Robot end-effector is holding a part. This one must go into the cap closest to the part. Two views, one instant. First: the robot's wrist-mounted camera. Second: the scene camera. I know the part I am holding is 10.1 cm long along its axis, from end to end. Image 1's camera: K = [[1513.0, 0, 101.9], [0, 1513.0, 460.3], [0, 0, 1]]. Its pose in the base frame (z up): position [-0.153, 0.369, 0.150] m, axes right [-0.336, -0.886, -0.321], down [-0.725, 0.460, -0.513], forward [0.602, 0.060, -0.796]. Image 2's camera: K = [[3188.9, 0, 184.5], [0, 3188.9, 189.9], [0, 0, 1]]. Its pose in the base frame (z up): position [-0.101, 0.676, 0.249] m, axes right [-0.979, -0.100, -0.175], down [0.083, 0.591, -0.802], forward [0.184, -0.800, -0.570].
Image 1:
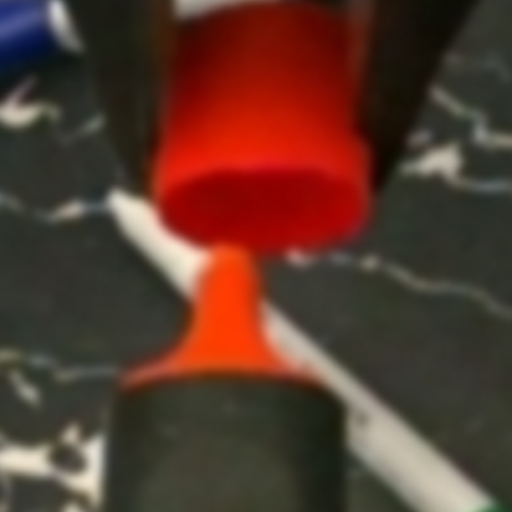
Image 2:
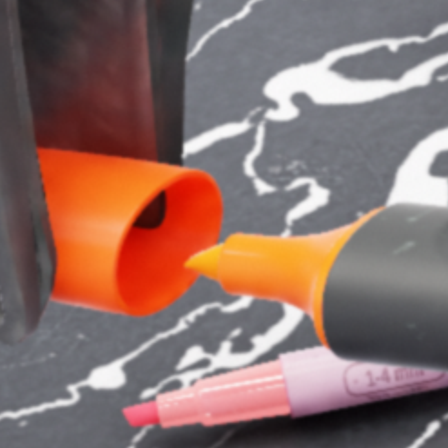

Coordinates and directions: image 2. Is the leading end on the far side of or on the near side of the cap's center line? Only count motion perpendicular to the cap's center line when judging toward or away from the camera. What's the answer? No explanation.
near side
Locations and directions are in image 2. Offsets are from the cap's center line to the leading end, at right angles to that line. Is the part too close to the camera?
Yes.
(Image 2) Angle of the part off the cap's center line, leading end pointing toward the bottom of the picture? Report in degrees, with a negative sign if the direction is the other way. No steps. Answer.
+3
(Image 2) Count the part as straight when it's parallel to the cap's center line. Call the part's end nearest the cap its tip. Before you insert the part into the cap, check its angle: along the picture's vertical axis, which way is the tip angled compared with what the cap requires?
Down
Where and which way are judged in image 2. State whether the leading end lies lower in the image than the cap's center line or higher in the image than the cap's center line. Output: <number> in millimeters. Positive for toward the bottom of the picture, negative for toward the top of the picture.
+1.6
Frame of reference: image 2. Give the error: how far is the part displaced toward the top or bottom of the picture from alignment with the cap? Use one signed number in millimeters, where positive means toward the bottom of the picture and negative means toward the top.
+1.6 mm
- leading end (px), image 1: [230, 245]
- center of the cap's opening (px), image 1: [260, 212]
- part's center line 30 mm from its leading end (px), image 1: [224, 435]
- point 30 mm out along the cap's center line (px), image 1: [255, 404]
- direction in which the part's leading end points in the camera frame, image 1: [0.07, -0.80, 0.60]
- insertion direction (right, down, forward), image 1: [0.08, -0.83, 0.55]
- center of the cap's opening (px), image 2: [169, 242]
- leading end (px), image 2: [191, 259]
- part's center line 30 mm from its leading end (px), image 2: [395, 282]
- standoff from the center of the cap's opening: 5.7 mm
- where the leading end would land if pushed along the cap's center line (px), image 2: [154, 252]
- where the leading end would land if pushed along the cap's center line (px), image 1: [231, 211]
